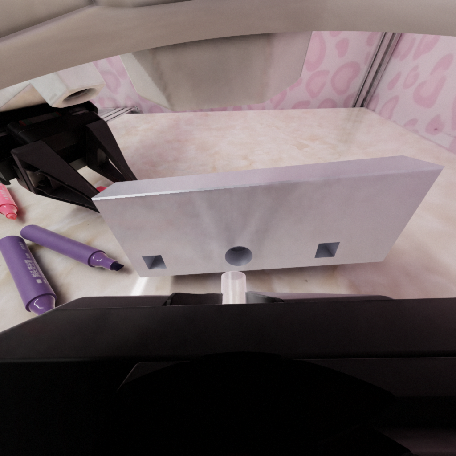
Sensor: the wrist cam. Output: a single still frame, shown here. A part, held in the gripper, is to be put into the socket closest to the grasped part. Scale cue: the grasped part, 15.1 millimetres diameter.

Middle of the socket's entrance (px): (238, 256)
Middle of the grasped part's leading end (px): (233, 276)
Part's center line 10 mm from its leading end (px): (233, 292)
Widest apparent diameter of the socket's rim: 28 px
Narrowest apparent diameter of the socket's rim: 20 px
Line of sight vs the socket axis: 46°
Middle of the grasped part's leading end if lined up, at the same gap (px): (239, 262)
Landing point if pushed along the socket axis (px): (233, 269)
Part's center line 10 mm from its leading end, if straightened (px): (234, 290)
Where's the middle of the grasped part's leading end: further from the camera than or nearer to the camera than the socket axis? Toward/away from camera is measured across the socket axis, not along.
Further
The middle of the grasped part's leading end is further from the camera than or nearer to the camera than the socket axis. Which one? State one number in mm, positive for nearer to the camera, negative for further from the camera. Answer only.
-11.6
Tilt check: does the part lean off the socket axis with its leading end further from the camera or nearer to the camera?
Nearer
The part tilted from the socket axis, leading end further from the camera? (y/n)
No
